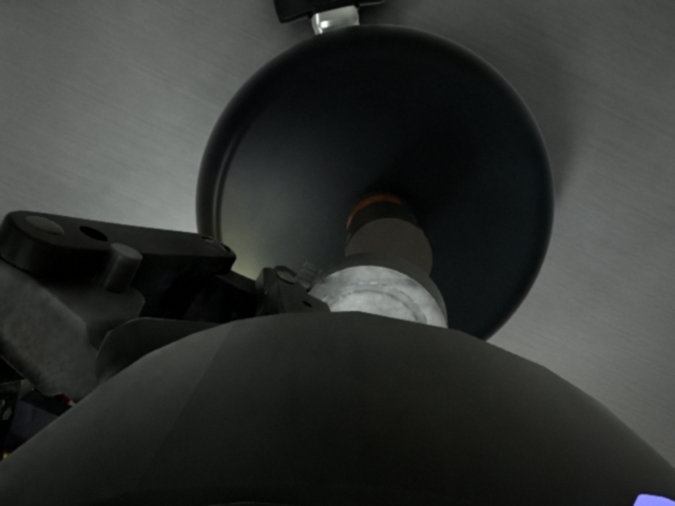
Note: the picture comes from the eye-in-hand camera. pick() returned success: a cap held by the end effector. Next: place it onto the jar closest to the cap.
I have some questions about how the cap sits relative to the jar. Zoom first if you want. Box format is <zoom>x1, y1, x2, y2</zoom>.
<zoom>180, 60, 540, 420</zoom>
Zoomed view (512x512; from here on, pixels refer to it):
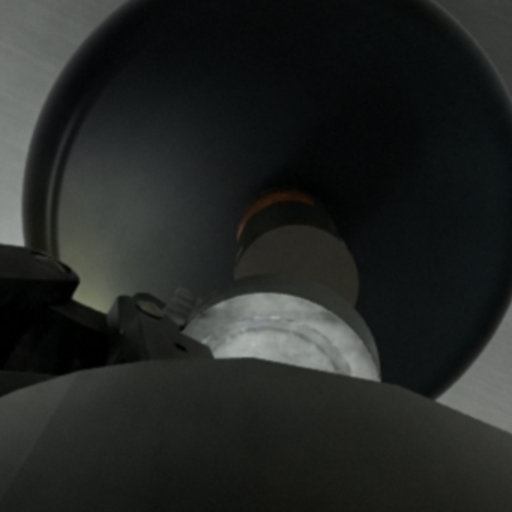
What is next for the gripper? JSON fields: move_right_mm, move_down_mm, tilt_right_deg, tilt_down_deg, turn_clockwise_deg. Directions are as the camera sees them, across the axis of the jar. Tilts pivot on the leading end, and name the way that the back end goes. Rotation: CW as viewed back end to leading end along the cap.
{"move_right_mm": 9.0, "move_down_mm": 10.1, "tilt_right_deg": 6, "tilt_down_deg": -2, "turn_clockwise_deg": 0}
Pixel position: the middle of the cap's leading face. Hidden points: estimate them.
(275, 371)
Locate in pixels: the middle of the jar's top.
(296, 286)
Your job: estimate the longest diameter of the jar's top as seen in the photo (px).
126
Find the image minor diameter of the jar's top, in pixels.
120
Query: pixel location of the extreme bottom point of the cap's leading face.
(273, 463)
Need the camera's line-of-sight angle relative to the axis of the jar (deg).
16
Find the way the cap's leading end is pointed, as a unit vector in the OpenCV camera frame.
[0.15, -0.28, 0.95]
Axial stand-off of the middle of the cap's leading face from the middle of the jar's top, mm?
100.6 mm
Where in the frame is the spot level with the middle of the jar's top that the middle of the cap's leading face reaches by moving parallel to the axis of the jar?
(268, 255)
